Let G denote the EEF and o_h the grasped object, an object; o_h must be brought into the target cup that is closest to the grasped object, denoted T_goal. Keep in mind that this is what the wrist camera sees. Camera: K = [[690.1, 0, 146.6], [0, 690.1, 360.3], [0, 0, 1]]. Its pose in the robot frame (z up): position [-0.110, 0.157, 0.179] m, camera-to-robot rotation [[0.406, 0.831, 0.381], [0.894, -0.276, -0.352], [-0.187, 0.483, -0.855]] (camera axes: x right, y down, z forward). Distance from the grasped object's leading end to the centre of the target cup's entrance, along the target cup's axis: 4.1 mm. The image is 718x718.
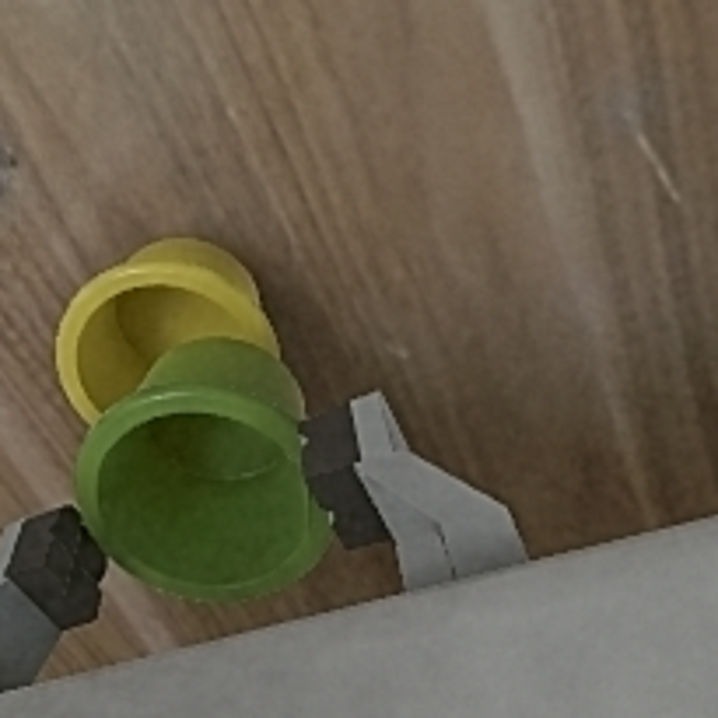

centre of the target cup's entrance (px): (164, 370)
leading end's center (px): (220, 411)
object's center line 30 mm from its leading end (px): (204, 486)
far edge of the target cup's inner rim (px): (148, 442)
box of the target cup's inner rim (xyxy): [75, 285, 257, 446]
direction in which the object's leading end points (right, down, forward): [0.20, -0.44, 0.88]
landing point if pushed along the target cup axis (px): (222, 401)
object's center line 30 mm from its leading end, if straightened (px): (206, 492)
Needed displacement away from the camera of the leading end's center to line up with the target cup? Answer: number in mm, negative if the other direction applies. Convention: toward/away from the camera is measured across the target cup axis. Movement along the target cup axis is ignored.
-4.6
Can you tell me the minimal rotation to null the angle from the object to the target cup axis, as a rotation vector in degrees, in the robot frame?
[0, 3, 0]
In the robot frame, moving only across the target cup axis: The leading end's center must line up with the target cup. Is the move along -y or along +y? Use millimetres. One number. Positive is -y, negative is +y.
+10.2
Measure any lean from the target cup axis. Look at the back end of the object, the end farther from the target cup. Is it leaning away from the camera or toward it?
Toward it
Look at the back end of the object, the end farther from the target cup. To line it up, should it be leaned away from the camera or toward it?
Away
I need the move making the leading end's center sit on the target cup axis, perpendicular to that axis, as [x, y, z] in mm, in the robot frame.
[-12.5, -10.2, 0.0]
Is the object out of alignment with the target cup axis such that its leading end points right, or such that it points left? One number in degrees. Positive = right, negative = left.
+2
